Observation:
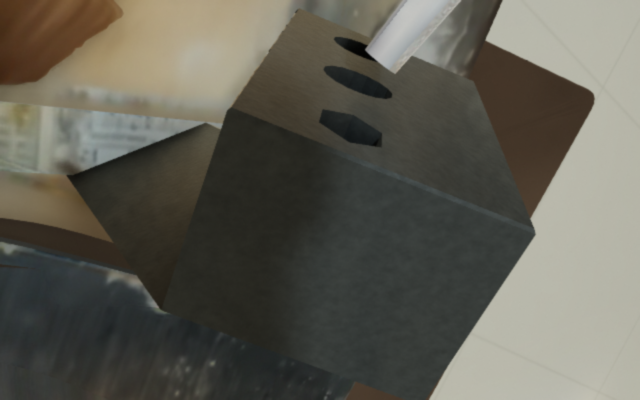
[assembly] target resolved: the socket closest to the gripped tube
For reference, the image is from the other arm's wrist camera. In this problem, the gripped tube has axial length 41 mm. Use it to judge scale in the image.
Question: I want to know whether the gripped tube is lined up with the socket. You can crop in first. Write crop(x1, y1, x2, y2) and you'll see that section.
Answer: crop(270, 0, 460, 190)
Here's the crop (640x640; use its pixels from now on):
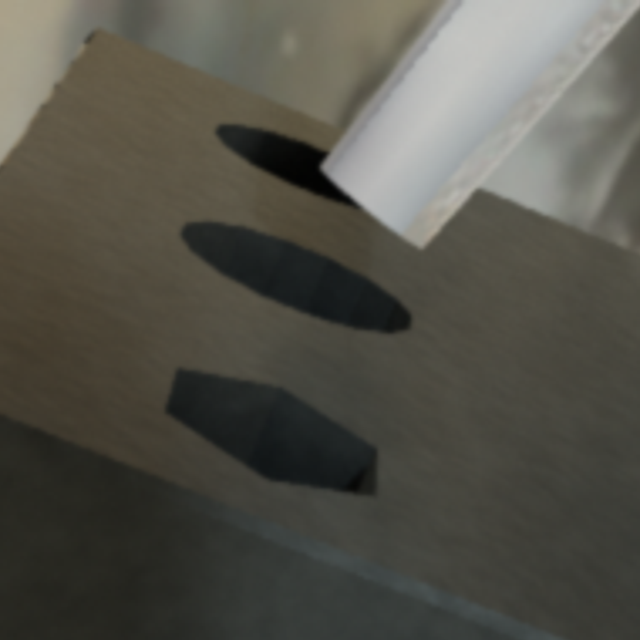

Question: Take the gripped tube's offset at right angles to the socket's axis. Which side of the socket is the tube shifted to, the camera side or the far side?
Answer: The camera side, 1.1 mm.

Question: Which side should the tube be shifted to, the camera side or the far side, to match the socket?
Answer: The far side, 1.1 mm.

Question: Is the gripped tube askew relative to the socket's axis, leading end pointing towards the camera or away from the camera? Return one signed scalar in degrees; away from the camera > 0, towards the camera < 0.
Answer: -6

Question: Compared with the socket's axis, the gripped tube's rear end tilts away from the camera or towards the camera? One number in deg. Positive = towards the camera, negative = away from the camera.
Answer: -6

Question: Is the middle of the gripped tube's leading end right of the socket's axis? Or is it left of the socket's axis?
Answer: Right

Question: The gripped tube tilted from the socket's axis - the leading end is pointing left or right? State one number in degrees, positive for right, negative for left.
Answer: -16

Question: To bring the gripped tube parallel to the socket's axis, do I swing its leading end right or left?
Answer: Right

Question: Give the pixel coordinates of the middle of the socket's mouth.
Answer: (297, 276)

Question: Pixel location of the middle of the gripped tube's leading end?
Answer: (369, 209)

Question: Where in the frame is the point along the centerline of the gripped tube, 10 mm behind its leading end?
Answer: (509, 41)

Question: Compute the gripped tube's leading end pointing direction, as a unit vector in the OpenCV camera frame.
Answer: [-0.62, 0.70, 0.36]

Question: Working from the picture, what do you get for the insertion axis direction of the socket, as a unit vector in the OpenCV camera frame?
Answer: [-0.36, 0.81, 0.47]

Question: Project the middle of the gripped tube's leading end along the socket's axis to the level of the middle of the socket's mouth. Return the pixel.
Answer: (330, 297)

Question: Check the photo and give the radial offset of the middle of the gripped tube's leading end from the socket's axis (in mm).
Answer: 2.2
